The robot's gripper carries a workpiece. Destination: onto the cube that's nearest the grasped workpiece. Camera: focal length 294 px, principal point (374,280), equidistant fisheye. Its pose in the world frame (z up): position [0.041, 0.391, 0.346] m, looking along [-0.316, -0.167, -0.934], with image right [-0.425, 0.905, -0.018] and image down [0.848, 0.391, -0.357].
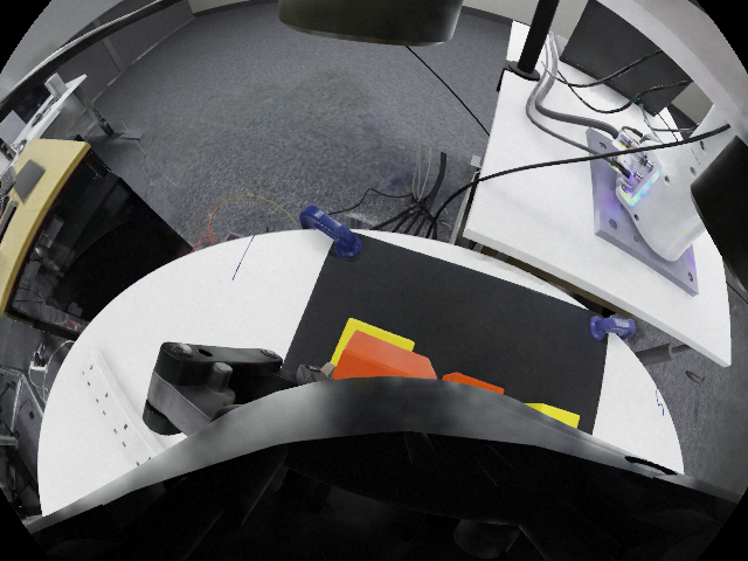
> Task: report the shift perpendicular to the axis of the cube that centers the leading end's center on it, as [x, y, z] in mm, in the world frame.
[-7.8, -10.3, 0.0]
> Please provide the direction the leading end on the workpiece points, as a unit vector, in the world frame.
[-0.37, -0.13, -0.92]
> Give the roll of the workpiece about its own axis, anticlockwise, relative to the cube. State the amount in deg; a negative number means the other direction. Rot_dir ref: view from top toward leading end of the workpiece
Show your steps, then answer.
Across its leading end, its midline runs from (341,363) to (413,391)
Matched to the cube, that would run from (340,364) to (413,390)
So it's rolled about 2° clockwise
=> -2
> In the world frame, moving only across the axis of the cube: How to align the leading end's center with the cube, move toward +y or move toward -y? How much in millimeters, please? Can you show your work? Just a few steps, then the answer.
Move to the right ≈ -6.0 mm, along [-0.42, 0.91, 0.00]
Move toward the bottom of the picture ≈ -11.4 mm, along [0.91, 0.42, 0.00]
y: -6.0 × 0.91 + -11.4 × 0.42 = -10.2 mm
=> 10.2 mm -y
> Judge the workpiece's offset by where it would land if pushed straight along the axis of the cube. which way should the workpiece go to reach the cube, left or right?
left
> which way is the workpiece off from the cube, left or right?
right
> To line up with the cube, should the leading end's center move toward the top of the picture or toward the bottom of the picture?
Up
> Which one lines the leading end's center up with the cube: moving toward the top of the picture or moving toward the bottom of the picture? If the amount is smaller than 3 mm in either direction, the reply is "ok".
Up
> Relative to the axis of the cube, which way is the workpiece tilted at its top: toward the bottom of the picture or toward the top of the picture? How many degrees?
Can't tell exactly from this view: somewhere between 3° up and 37° down. I'd look again from closer, or from another side.
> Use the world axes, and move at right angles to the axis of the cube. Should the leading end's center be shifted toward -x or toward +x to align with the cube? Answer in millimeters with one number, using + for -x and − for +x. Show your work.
Move to the right ≈ -6.0 mm, along [-0.42, 0.91, 0.00]
Move toward the bottom of the picture ≈ -11.4 mm, along [0.91, 0.42, 0.00]
x: -6.0 × -0.42 + -11.4 × 0.91 = -7.9 mm
=> 7.9
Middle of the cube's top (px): (368,362)
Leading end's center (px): (377,378)
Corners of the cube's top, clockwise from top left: (349,316), (415,341), (389,409), (321,381)
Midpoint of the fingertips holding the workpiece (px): (372,398)
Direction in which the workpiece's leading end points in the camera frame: [0.06, -0.03, 1.00]
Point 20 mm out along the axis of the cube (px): (367,359)
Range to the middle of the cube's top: 20.2 cm
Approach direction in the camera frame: [0.02, 0.36, 0.93]
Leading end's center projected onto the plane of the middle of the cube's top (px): (377,378)
